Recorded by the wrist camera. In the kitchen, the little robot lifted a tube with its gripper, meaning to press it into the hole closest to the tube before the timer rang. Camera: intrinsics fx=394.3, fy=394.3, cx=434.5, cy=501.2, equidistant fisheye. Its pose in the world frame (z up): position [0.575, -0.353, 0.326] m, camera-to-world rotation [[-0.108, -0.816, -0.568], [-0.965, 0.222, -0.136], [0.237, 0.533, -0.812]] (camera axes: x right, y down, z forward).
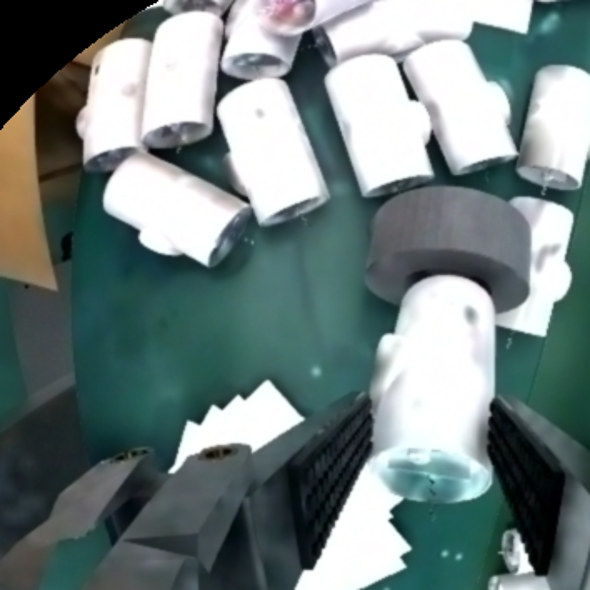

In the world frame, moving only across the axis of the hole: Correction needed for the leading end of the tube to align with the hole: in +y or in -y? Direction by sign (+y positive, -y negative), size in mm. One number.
1
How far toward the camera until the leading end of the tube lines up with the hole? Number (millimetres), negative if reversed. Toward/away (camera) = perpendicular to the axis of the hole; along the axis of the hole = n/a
-8
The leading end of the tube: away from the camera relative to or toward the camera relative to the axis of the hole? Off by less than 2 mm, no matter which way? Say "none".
toward
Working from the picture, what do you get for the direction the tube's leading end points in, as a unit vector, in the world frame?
[0.53, -0.35, -0.78]
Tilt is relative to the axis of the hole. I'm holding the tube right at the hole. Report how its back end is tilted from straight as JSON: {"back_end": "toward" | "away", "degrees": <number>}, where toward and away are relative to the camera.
{"back_end": "toward", "degrees": 29}
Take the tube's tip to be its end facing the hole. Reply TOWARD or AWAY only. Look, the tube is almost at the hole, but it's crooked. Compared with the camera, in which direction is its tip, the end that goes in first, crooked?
AWAY
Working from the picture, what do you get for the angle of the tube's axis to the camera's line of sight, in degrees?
40°
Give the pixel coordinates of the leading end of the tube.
(448, 309)
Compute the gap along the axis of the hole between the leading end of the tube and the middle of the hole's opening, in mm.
14 mm
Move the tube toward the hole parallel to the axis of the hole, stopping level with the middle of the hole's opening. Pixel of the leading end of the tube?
(451, 283)
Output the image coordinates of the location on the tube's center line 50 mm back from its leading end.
(439, 386)
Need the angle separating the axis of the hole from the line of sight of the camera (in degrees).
66°
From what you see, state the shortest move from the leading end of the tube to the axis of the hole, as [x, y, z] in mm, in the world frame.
[-3.3, 0.6, -7.3]
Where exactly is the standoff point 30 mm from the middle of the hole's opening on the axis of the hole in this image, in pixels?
(441, 342)
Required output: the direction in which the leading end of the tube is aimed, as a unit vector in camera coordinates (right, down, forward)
[0.10, -0.92, 0.38]
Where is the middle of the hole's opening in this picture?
(446, 288)
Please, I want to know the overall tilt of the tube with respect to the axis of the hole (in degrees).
29°
